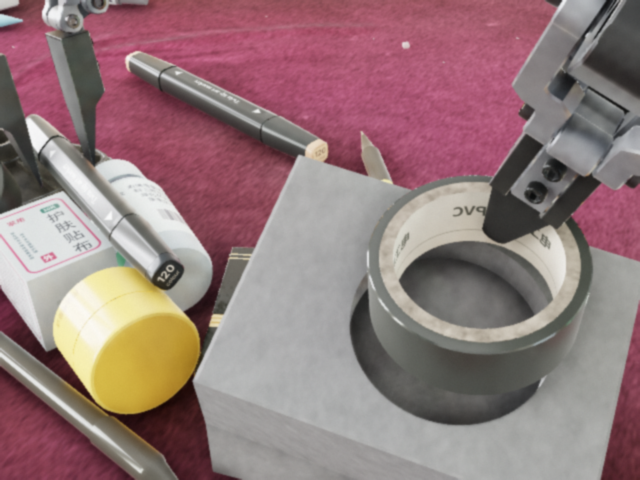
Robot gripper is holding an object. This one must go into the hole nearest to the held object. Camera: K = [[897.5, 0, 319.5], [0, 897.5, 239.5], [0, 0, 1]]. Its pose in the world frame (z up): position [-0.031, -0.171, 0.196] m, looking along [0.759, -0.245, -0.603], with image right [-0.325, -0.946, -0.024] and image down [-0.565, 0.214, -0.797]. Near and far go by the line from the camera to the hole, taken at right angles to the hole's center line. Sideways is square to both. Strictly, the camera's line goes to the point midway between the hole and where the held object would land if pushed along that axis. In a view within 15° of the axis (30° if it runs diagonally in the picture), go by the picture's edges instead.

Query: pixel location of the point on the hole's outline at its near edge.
(419, 417)
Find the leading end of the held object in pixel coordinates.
(473, 303)
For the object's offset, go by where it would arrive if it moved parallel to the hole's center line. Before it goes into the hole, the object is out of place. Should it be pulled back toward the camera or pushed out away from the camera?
Pulled back
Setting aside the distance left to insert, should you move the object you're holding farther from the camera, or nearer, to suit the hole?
Nearer
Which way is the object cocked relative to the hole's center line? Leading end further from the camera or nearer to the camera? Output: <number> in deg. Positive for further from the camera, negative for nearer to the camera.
-6
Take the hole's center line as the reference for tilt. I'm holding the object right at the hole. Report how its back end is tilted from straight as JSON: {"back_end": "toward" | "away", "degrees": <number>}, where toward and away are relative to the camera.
{"back_end": "away", "degrees": 6}
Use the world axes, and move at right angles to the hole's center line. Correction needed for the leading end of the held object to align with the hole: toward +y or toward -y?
+y
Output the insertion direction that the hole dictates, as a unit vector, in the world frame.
[0.38, -0.10, -0.92]
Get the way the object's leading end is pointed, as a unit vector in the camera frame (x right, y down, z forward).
[0.07, 0.61, 0.79]
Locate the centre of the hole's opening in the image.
(452, 325)
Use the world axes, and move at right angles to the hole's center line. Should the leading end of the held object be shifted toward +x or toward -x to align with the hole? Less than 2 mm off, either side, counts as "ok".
ok
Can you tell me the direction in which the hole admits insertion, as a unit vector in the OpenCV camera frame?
[-0.01, 0.49, 0.87]
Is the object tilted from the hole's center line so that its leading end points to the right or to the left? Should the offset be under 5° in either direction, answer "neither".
Right
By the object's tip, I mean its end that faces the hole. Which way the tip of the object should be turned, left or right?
It should be turned to the left.
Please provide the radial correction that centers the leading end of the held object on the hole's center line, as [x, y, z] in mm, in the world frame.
[-1.0, 5.5, -1.0]
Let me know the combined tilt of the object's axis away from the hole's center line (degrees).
10
